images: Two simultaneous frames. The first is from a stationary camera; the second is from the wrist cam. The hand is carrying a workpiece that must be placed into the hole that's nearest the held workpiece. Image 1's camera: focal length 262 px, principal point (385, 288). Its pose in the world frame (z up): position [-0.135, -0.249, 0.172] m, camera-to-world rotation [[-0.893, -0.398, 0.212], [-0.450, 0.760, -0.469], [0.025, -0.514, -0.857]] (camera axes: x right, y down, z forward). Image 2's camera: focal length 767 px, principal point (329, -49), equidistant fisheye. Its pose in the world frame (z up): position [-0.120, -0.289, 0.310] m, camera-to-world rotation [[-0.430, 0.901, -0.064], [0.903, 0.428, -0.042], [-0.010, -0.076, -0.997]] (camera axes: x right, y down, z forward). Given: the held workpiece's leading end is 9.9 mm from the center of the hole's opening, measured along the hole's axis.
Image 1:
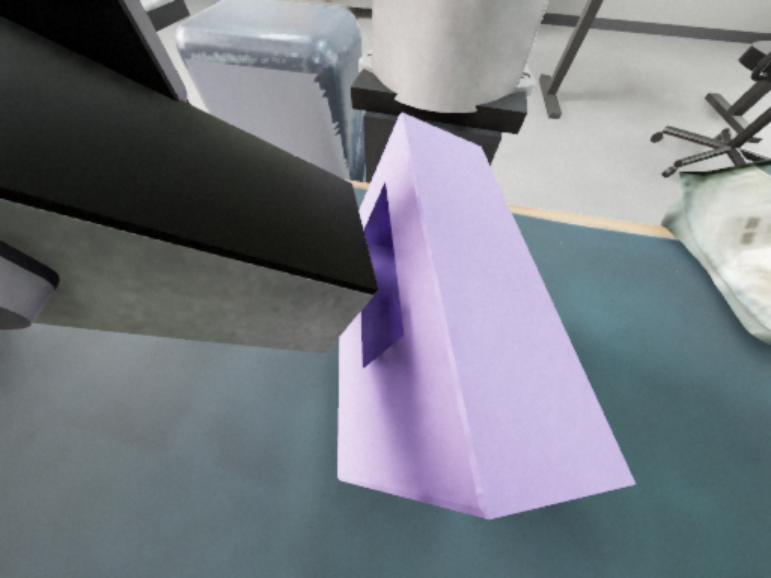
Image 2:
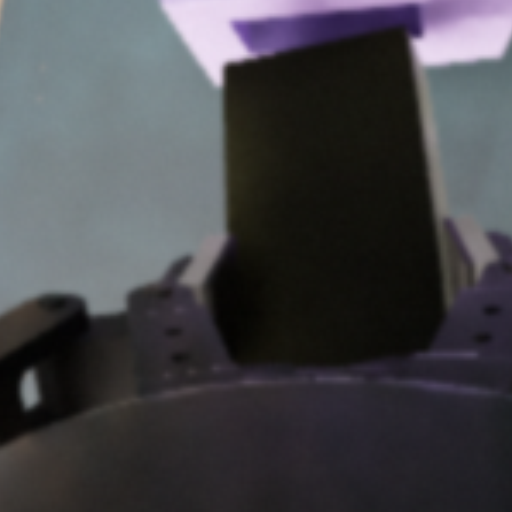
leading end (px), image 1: (342, 258)
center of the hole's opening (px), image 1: (374, 272)
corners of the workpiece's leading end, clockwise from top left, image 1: (352, 183), (379, 290), (329, 355), (322, 241)
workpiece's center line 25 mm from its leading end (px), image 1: (246, 227)
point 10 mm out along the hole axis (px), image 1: (341, 266)
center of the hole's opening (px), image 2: (331, 30)
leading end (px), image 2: (326, 66)
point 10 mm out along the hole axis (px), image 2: (335, 66)
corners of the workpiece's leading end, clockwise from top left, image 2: (222, 62), (406, 23), (426, 68), (258, 101)
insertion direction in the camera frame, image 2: [-0.09, -0.90, 0.43]
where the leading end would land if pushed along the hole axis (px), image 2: (323, 30)
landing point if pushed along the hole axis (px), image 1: (374, 264)
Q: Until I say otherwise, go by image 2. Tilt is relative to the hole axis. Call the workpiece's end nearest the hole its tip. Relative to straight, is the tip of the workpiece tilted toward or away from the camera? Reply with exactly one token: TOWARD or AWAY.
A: AWAY
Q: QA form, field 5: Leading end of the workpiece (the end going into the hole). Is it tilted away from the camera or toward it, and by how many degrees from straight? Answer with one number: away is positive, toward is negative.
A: 11°
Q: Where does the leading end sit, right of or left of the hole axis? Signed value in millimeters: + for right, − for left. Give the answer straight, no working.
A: -2.1
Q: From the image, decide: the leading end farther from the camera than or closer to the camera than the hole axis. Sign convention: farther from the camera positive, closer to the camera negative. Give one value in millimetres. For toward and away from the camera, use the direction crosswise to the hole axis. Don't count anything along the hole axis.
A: -0.7
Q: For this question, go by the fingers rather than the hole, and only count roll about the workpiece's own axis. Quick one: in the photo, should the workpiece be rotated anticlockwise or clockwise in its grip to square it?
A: It should be rotated clockwise in its grip.
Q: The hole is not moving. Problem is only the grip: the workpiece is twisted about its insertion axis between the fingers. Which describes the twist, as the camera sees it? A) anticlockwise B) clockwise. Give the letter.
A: A
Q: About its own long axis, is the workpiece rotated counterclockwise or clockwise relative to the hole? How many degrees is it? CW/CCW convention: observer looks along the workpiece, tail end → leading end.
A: 14° counterclockwise
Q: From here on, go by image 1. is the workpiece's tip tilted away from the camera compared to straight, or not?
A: yes
